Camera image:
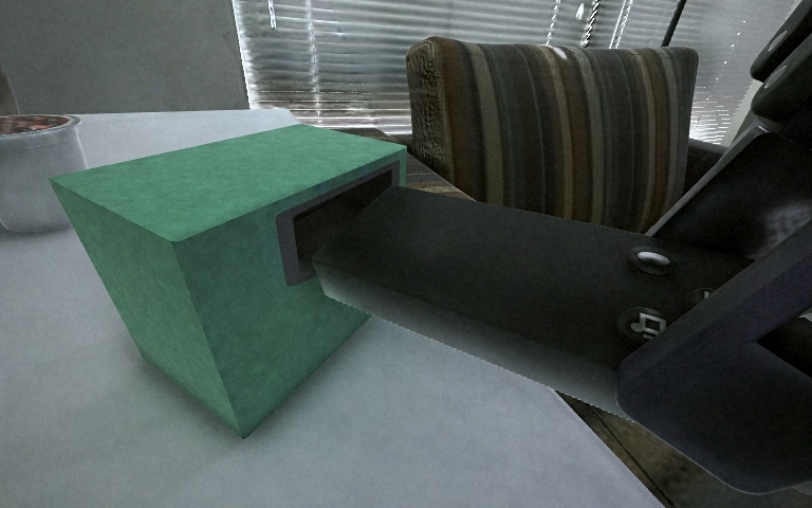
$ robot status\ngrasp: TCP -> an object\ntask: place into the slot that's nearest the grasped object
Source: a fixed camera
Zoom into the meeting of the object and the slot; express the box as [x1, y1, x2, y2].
[280, 10, 750, 480]
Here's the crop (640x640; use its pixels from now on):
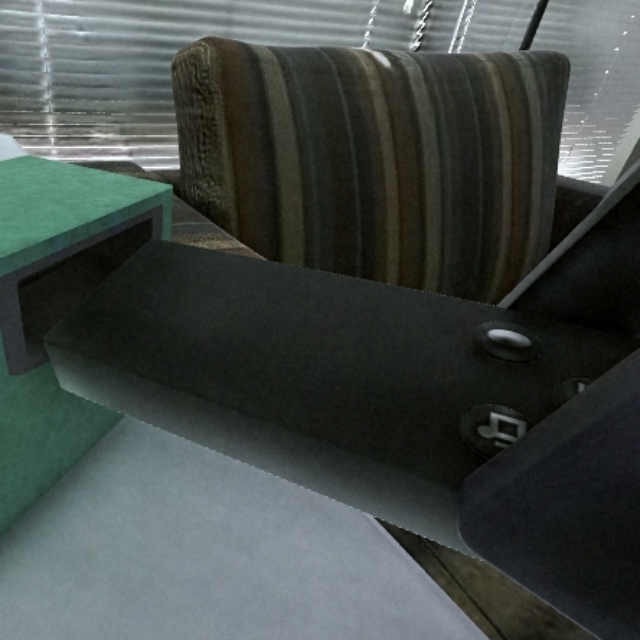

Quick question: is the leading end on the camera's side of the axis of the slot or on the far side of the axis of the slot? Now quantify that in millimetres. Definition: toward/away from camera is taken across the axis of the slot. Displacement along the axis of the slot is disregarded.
Far side, 5.7 mm

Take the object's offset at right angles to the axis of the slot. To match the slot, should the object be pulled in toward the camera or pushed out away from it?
Pulled in
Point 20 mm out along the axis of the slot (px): (182,312)
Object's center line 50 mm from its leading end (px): (347,381)

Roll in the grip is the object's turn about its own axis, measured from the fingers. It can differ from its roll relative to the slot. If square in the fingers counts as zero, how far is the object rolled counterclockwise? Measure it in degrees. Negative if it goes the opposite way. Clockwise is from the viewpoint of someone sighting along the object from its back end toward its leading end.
12
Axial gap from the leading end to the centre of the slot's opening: 1.0 mm
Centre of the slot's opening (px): (97,284)

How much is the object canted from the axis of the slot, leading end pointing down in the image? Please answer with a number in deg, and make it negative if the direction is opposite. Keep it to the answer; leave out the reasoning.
3

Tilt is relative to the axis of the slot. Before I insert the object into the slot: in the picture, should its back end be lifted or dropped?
Dropped
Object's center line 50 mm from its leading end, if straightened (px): (343,394)
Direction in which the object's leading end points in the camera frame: [-0.86, -0.26, 0.43]
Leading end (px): (108,309)

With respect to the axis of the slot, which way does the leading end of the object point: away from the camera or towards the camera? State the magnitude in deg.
Away, 1 deg

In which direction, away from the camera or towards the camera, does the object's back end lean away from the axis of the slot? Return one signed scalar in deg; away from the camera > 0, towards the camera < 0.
-1
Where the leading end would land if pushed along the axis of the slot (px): (104,308)
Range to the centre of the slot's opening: 9.7 cm

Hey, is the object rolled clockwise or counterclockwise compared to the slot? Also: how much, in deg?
Counterclockwise, 11 deg

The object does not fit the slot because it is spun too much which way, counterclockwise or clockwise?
counterclockwise
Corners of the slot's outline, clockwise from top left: (16,281), (152,216), (150,286), (28,367)
